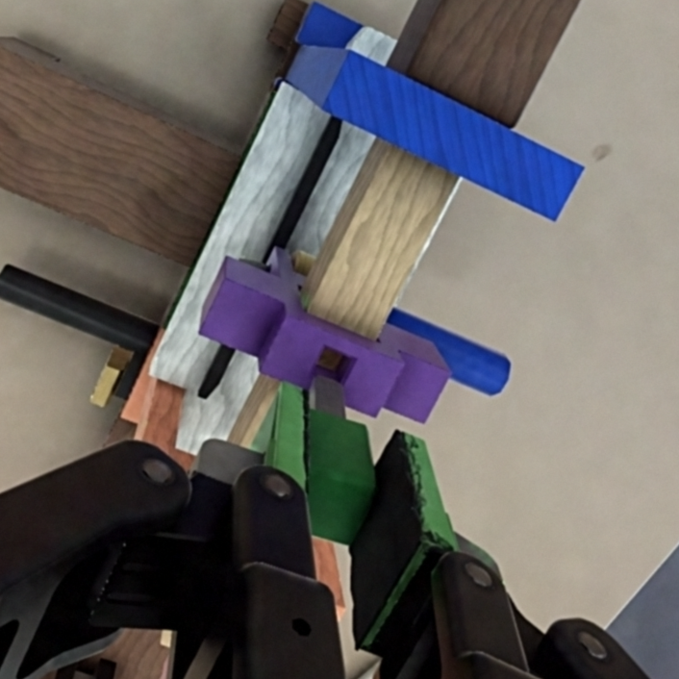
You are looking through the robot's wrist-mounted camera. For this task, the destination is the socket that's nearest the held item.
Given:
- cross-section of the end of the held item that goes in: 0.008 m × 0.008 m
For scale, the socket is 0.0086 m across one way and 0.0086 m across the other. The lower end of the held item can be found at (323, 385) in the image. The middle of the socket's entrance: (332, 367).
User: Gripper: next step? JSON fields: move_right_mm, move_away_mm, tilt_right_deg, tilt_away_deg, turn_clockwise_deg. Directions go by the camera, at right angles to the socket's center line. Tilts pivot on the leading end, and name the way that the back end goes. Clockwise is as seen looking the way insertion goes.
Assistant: {"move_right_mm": 3.5, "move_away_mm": -2.6, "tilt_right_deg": 5, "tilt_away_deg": 0, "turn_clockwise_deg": 7}
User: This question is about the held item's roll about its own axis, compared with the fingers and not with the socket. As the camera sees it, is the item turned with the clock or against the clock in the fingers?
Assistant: against
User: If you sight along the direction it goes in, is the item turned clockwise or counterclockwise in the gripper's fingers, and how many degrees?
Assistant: Counterclockwise, 7 degrees
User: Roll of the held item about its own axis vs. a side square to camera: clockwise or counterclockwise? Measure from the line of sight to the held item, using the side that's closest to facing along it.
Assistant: Clockwise
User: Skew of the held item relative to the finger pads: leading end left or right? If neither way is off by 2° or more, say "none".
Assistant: none
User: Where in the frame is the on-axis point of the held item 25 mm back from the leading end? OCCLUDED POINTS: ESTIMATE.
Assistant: (325, 436)
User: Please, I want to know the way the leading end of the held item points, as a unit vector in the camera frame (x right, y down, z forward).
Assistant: [-0.02, -0.22, 0.97]
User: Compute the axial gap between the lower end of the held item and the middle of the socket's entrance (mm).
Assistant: 3.4
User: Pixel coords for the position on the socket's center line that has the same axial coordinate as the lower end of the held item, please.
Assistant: (333, 373)
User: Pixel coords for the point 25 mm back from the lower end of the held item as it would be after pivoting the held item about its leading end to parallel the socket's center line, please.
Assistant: (335, 434)
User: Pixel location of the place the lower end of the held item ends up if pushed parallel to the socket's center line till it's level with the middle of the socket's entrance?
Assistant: (322, 379)
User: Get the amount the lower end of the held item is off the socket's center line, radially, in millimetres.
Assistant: 4.4
